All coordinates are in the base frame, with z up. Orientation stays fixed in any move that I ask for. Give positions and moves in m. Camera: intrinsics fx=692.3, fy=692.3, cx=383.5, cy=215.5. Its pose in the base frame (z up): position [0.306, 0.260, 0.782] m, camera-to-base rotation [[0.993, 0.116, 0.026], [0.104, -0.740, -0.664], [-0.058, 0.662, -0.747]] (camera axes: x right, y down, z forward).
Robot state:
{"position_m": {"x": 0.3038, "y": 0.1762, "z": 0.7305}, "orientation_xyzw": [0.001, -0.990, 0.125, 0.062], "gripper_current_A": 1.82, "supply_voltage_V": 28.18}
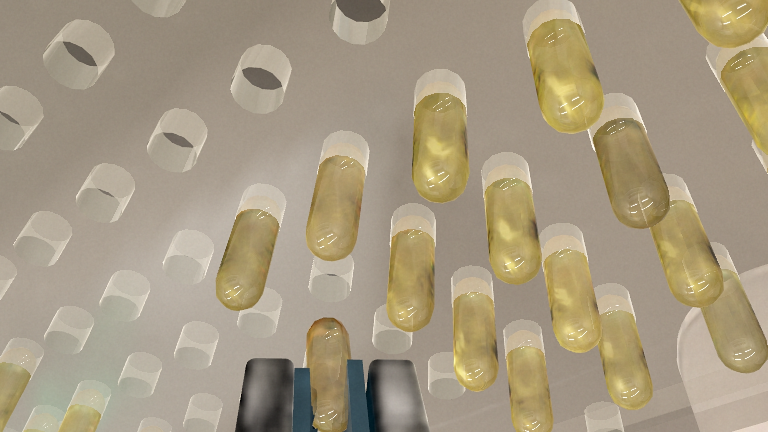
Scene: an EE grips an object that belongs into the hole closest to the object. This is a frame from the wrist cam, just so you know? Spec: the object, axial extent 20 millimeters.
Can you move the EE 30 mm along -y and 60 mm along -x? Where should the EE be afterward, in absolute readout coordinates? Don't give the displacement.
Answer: {"x": 0.2438, "y": 0.1462, "z": 0.7305}
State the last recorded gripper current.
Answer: 1.82 A
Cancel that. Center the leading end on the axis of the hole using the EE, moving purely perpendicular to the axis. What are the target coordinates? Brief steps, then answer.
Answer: Now at {"x": 0.3038, "y": 0.1762, "z": 0.7305}
Move by {"x": -0.0003, "y": 0.0020, "z": 0.0000}
x: 0.3038 - 0.0003 = 0.3035
y: 0.1762 + 0.0020 = 0.1782
z: 0.7305 + 0.0000 = 0.7305
Answer: {"x": 0.3035, "y": 0.1782, "z": 0.7305}
